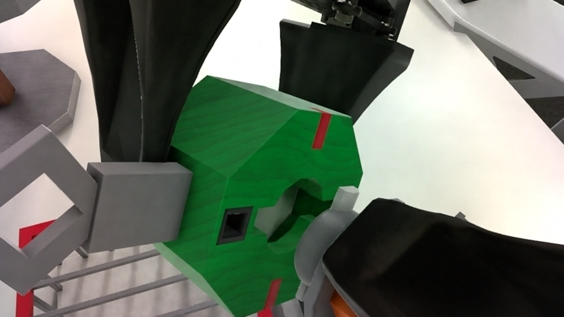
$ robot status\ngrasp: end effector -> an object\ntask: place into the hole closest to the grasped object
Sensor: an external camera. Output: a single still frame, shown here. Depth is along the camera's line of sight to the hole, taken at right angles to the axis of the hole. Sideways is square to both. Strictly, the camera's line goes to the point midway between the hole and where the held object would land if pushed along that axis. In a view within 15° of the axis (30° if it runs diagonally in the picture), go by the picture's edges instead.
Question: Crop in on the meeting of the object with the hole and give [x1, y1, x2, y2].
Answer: [150, 117, 350, 317]
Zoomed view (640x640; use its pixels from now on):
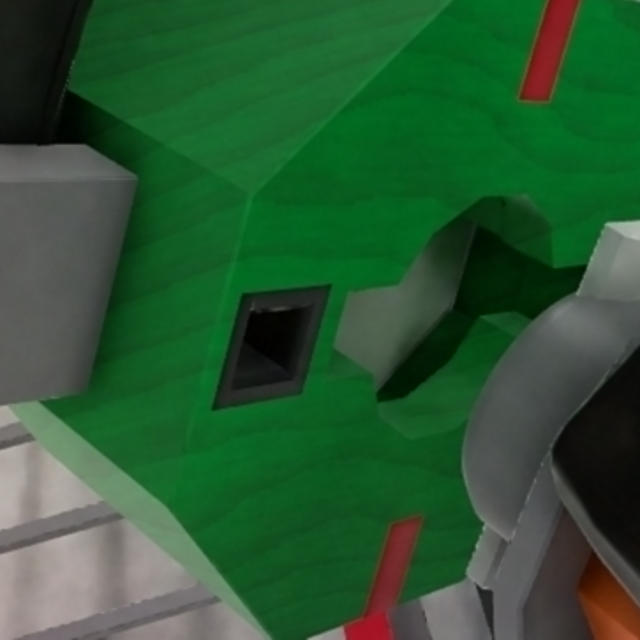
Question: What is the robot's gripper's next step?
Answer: Swing the object's back end 5 deg up in the image, pivoting on its leading end. Shift the object 0.0024 m up in the image and 0.0049 m away from the camera. Then push it straight in.
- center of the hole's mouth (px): (467, 317)
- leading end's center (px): (546, 393)
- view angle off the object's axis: 63 deg
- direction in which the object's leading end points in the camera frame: [-0.68, -0.42, 0.60]
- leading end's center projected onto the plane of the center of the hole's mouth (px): (430, 325)
